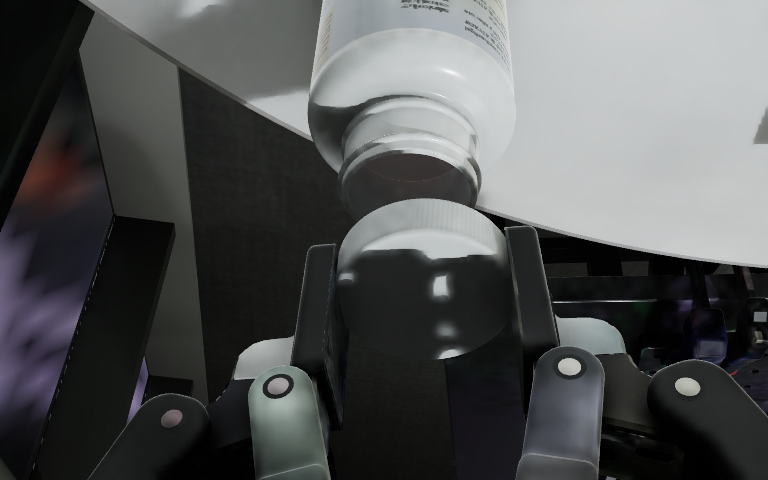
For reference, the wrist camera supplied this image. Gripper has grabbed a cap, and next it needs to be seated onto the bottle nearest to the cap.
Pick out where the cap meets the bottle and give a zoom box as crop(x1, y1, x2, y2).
crop(260, 40, 590, 370)
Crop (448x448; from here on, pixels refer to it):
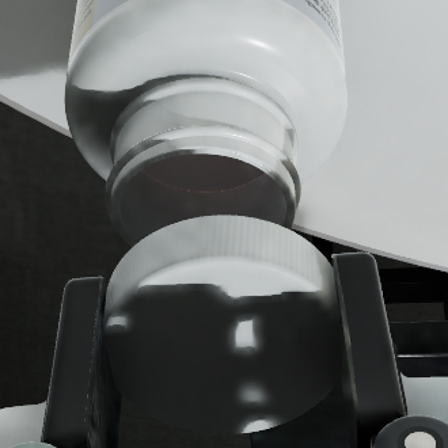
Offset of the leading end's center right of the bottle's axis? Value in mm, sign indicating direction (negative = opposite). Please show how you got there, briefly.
Leading end at (223, 308), bottle at (202, 213)
Gap along the axis ≈ 24.3 mm
Pushed straight on, it lands at (224, 202)
Its miss has a component of 21.7 px right
Scale that way ≈ 5.38 px/mm
Offset = 21.7 / 5.38 = 4.0 mm
Final answer: +4.0
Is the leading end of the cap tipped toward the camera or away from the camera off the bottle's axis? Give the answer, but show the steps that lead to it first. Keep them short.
If it were straight, the cap would be seen about 54° from end-on
It's seen about 42° from end-on
Its back end leans 54 - 42 = 12° toward the camera, so its leading end points away from the camera
Final answer: away
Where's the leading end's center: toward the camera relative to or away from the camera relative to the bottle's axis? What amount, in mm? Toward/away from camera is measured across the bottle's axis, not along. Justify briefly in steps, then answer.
Leading end at (223, 308), bottle at (202, 213)
Gap along the axis ≈ 24.3 mm
Pushed straight on, it lands at (224, 202)
Its miss has a component of 11.6 px toward the camera
Scale that way ≈ 3.57 px/mm
Offset = 11.6 / 3.57 = 3.2 mm
Final answer: toward, 3.2 mm
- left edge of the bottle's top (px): (109, 212)
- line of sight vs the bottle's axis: 49°
